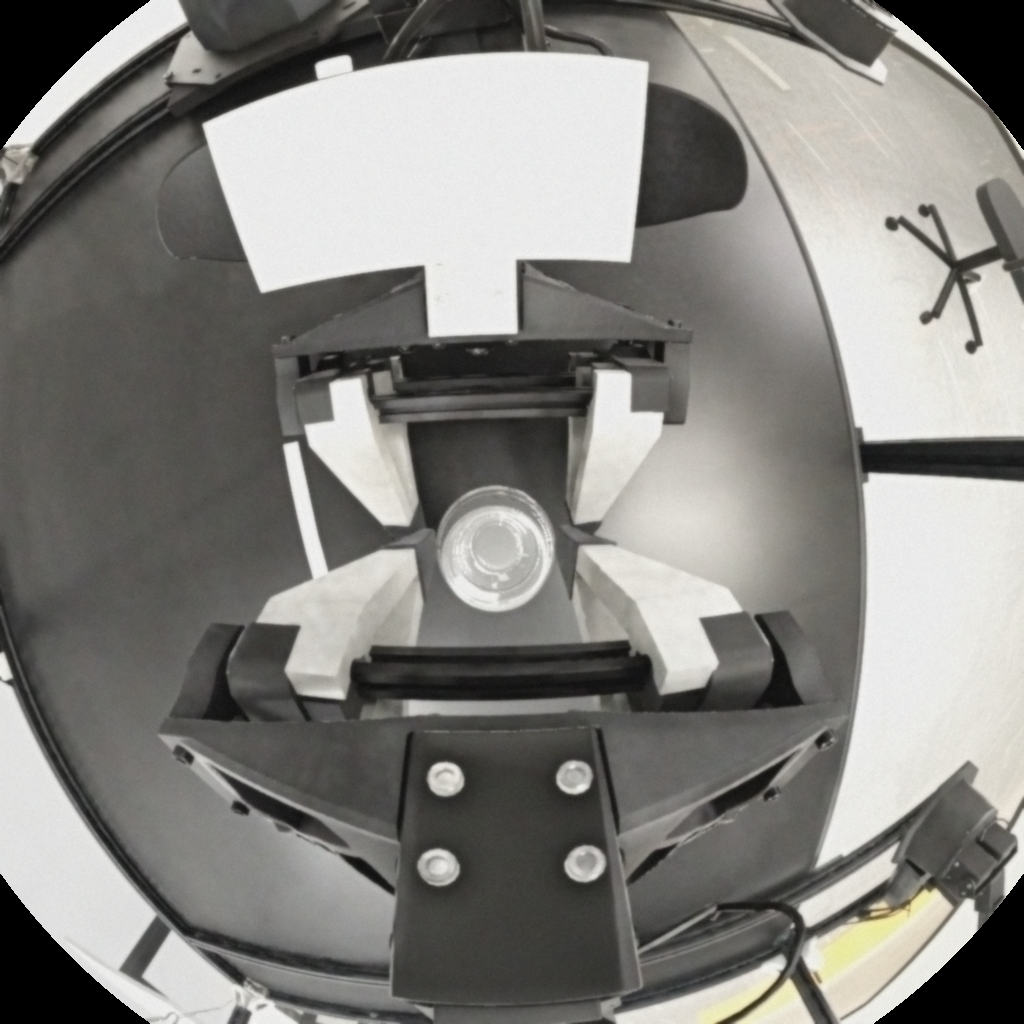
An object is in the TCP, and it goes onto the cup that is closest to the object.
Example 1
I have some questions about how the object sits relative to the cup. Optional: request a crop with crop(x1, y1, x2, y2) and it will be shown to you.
crop(370, 430, 620, 680)
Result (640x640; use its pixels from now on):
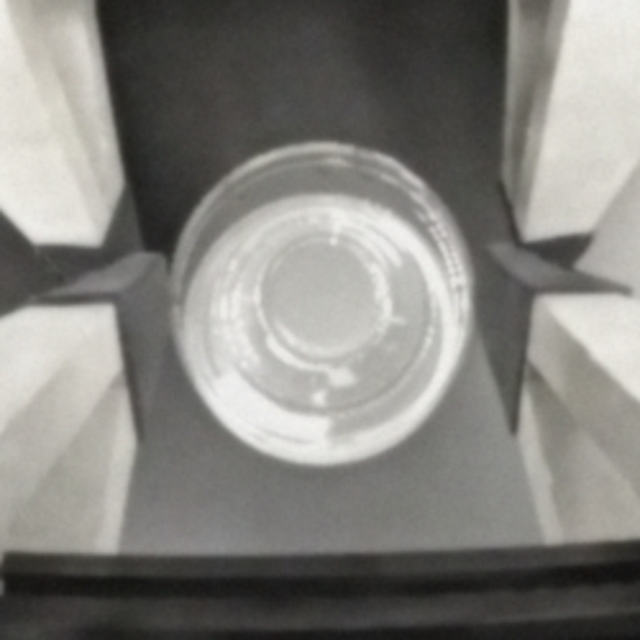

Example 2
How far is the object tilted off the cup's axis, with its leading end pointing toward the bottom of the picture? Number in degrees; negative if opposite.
3

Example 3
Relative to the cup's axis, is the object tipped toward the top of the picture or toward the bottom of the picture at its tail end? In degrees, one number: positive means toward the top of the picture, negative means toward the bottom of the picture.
3

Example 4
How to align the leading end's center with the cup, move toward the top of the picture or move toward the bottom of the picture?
Down

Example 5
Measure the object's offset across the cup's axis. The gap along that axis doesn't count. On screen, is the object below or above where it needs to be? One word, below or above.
above

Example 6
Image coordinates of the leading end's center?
(322, 301)

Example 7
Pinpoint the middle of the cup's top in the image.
(321, 333)

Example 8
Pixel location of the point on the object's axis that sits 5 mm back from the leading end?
(322, 306)

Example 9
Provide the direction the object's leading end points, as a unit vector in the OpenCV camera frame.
[-0.04, -0.05, 1.00]

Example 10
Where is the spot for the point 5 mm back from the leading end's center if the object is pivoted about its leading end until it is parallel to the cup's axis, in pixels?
(321, 307)

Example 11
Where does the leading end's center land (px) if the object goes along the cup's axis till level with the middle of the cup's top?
(322, 297)

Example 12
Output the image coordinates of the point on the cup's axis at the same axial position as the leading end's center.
(321, 339)
